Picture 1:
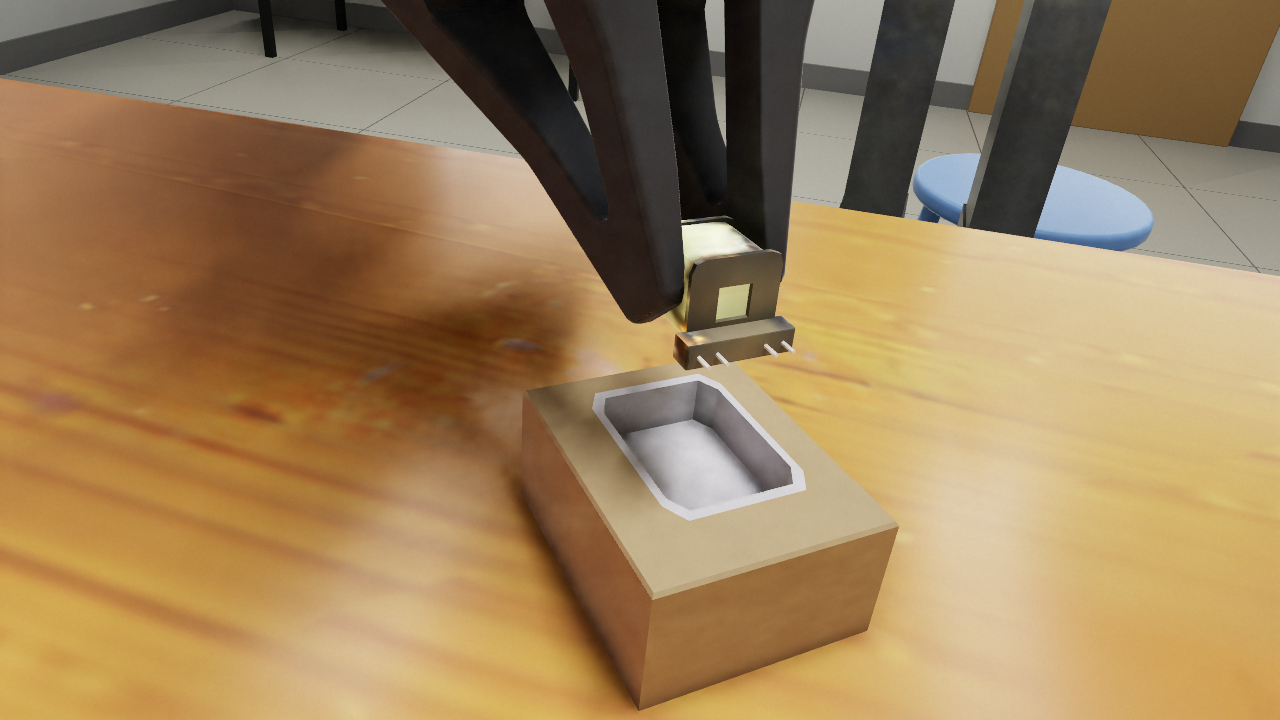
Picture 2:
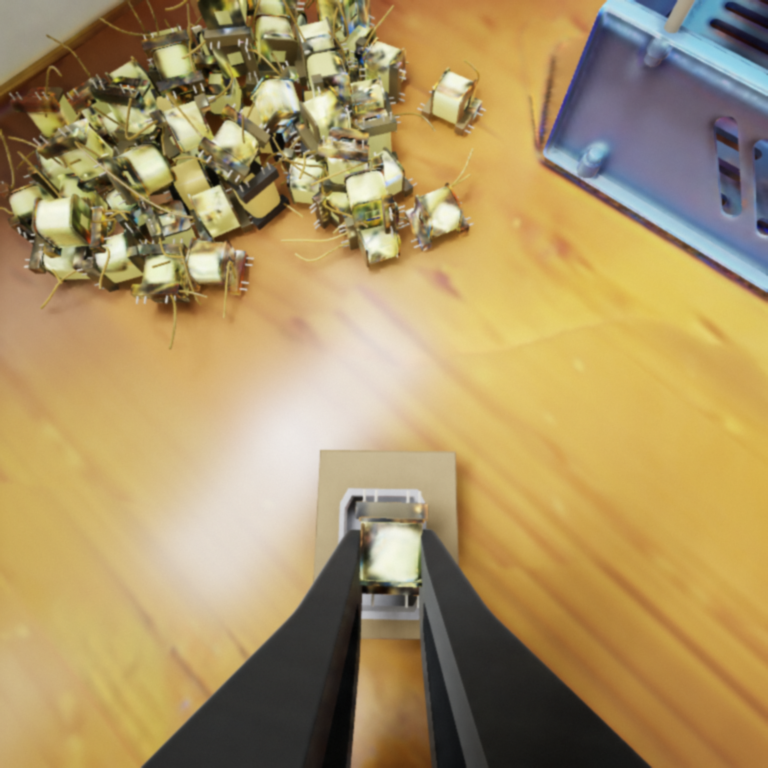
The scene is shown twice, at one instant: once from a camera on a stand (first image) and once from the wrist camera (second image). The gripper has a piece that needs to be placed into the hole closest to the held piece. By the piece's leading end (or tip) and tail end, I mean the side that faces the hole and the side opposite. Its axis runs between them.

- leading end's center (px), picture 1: (705, 327)
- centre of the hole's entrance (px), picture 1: (694, 438)
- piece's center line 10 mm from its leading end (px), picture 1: (713, 265)
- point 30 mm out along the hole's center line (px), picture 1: (717, 271)
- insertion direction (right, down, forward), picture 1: [-0.08, 0.85, 0.52]
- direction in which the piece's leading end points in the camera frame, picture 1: [-0.07, 0.86, 0.51]
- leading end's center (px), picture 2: (390, 546)
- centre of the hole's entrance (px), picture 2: (382, 551)
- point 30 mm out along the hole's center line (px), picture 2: (378, 562)
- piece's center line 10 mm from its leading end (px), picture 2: (391, 549)
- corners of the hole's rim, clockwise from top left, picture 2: (345, 495), (421, 496), (421, 612), (340, 610)
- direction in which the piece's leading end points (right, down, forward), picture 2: [0.01, 0.25, 0.97]
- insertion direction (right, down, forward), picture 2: [0.02, 0.27, 0.96]
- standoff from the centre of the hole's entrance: 22.7 mm
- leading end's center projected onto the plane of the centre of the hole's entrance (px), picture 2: (391, 540)
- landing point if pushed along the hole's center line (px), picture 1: (688, 452)
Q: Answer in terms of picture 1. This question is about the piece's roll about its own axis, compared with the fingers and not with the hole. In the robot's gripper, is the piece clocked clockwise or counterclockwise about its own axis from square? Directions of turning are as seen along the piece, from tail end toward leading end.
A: clockwise
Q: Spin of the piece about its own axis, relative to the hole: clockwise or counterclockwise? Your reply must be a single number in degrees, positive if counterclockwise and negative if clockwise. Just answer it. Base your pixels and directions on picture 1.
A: -0.8
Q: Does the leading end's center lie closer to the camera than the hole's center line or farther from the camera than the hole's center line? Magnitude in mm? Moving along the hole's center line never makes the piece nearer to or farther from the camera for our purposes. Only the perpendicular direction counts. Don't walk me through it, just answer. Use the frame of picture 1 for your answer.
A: closer, 3.9 mm
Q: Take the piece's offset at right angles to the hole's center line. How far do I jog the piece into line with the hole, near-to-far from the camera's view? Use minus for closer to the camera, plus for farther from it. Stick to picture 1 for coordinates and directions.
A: +3.9 mm
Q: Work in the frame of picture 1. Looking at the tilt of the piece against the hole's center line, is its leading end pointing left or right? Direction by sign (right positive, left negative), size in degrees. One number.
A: 1.0
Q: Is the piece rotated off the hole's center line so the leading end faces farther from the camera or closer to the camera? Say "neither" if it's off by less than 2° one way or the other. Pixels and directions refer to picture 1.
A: neither
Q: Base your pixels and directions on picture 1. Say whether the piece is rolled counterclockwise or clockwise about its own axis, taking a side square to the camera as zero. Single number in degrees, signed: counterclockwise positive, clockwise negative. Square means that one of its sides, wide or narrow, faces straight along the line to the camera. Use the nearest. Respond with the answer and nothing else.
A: 31.4
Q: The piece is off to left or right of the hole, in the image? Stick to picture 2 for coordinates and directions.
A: Right
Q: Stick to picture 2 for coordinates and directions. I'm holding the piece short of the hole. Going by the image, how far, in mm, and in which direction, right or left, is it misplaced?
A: 2.6 mm, right
